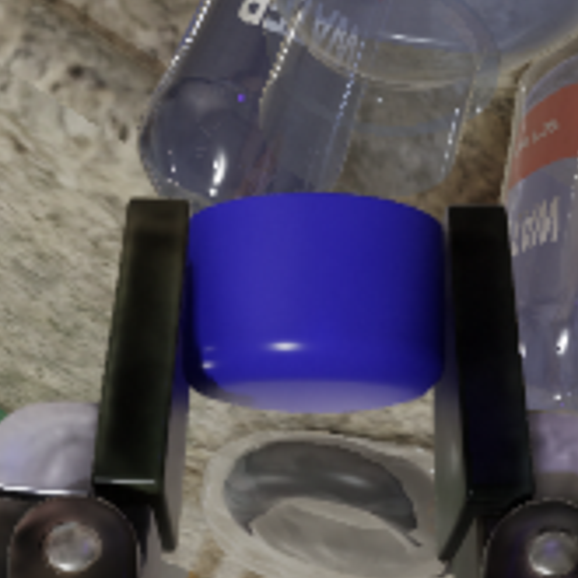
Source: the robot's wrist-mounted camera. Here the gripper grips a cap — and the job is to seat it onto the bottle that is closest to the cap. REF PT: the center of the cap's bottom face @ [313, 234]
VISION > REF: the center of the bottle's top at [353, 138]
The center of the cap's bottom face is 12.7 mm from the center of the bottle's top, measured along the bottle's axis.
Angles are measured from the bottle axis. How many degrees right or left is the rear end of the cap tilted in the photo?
16° right.
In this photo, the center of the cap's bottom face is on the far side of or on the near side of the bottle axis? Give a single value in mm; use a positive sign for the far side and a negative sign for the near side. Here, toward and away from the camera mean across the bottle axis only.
4.1
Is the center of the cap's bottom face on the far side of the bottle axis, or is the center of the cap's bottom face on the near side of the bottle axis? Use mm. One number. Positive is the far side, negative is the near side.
4.1
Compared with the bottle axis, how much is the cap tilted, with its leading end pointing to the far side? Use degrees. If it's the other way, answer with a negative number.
-13
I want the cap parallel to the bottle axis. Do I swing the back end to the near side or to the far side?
near side
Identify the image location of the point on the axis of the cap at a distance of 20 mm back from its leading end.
[310, 398]
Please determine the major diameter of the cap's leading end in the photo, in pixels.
260 px
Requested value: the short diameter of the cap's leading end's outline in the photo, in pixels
80 px
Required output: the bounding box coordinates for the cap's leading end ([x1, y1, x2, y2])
[183, 190, 443, 270]
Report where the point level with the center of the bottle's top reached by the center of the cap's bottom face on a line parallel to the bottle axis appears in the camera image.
[340, 154]
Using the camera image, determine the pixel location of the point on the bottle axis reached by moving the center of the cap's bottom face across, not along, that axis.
[326, 219]
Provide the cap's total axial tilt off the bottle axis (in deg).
21°
